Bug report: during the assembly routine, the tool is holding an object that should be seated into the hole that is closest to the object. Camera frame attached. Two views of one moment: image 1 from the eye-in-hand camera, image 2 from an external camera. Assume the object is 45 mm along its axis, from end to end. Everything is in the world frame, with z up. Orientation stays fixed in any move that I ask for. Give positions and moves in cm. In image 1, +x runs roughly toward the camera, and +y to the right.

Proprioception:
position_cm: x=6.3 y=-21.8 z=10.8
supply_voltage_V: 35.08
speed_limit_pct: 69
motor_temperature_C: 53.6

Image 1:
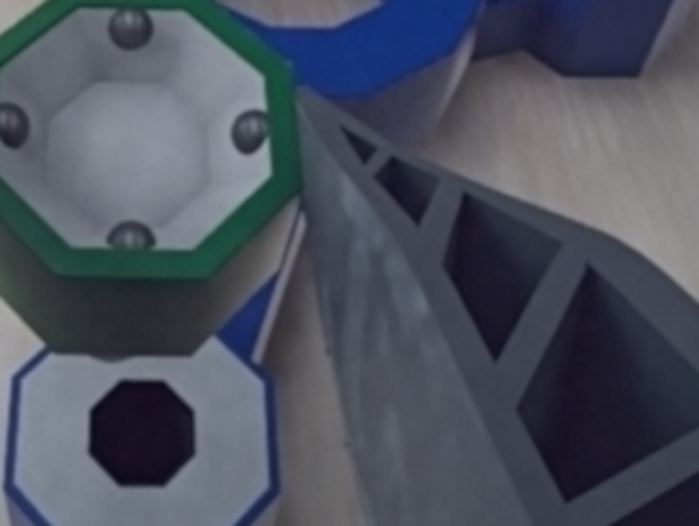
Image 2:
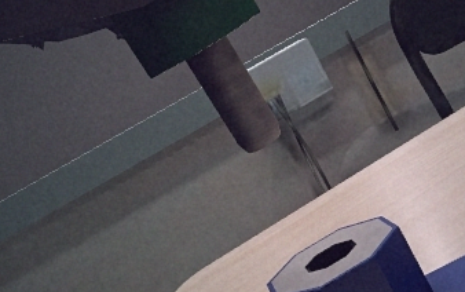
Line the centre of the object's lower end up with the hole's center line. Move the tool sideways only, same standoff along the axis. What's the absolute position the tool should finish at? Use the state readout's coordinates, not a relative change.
x=6.3 y=-21.5 z=10.8
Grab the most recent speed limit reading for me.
69%
